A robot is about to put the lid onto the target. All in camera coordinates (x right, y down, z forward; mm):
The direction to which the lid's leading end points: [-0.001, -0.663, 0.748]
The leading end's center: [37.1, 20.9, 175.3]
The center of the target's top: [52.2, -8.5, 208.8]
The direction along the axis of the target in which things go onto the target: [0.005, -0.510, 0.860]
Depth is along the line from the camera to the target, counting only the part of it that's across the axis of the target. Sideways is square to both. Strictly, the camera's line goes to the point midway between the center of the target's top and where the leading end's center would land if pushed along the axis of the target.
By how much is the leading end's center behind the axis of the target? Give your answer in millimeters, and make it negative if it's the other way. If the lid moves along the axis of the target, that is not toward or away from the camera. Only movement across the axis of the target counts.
1.7
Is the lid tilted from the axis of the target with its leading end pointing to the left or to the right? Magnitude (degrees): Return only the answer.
Right, 4°
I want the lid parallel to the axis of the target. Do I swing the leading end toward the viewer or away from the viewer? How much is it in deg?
Away, 10°
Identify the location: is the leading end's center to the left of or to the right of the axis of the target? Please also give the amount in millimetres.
Left, 16.9 mm
